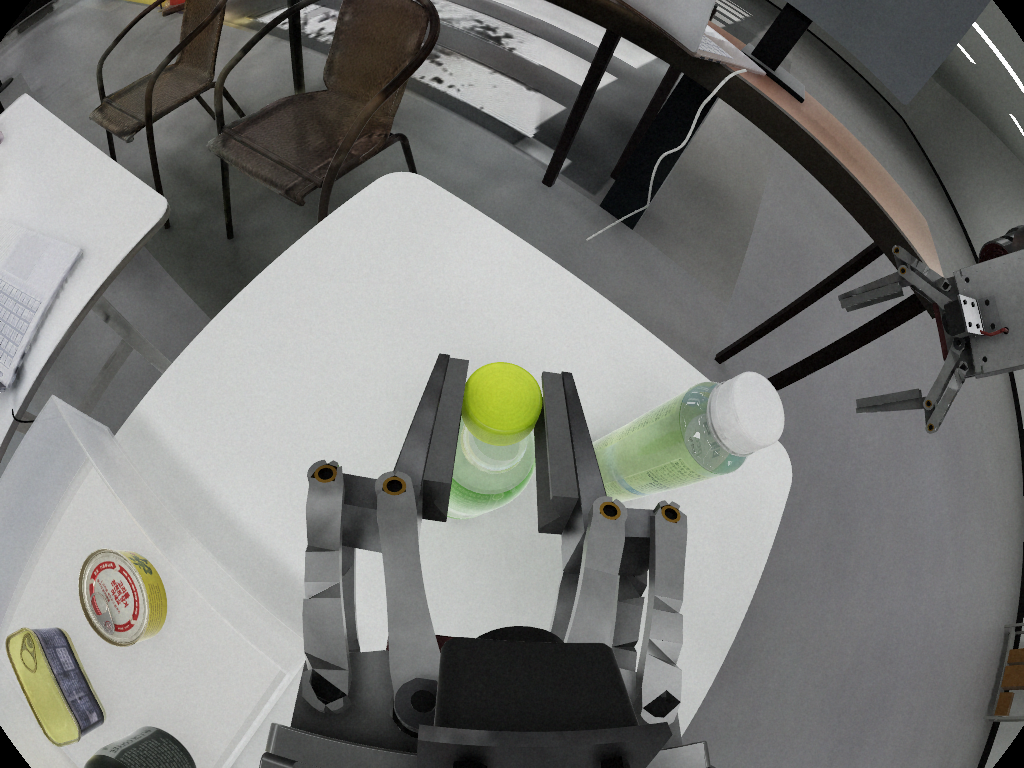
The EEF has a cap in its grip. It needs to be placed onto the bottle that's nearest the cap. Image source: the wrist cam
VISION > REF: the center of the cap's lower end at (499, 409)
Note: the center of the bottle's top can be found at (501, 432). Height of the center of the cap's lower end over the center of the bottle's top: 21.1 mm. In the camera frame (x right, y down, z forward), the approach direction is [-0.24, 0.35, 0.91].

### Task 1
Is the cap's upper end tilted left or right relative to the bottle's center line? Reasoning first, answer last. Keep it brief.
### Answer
Lower end at (499, 409)
10 mm back along its center line: (502, 398)
If it were straight, that would be at (505, 401)
The difference has a component of 2.6 px left
At about 2.63 px/mm, that's 2.6 / 2.63 = 1.0 mm
Its upper end leans asin(1.0 / 10) = 6° that way, so its lower end points right
Answer: Left

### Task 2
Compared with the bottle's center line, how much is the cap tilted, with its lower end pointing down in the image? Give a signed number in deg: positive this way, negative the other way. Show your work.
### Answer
Lower end at (499, 409)
10 mm back along its center line: (502, 398)
If it were straight, that would be at (505, 401)
The difference has a component of 2.6 px up in the image
At about 2.54 px/mm, that's 2.6 / 2.54 = 1.0 mm
Its upper end leans asin(1.0 / 10) = 6° that way, so its lower end points down in the image
Answer: 6

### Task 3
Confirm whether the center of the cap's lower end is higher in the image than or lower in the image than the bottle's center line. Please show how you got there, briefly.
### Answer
Lower end at (499, 409), bottle at (501, 432)
Gap along the axis ≈ 21.1 mm
Pushed straight on, it lands at (489, 423)
Its miss has a component of 7.7 px up in the image
Scale that way ≈ 2.19 px/mm
Offset = 7.7 / 2.19 = 3.5 mm
Answer: Higher

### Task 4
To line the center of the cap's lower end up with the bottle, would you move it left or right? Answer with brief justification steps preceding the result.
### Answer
Lower end at (499, 409), bottle at (501, 432)
Gap along the axis ≈ 21.1 mm
Pushed straight on, it lands at (489, 423)
Its miss has a component of 12.1 px left
Scale that way ≈ 2.23 px/mm
Offset = 12.1 / 2.23 = 5.4 mm
Answer: Right
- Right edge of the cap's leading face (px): (537, 410)
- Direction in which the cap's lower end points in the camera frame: [-0.14, 0.45, 0.88]
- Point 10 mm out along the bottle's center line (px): (506, 426)
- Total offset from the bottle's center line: 6.5 mm
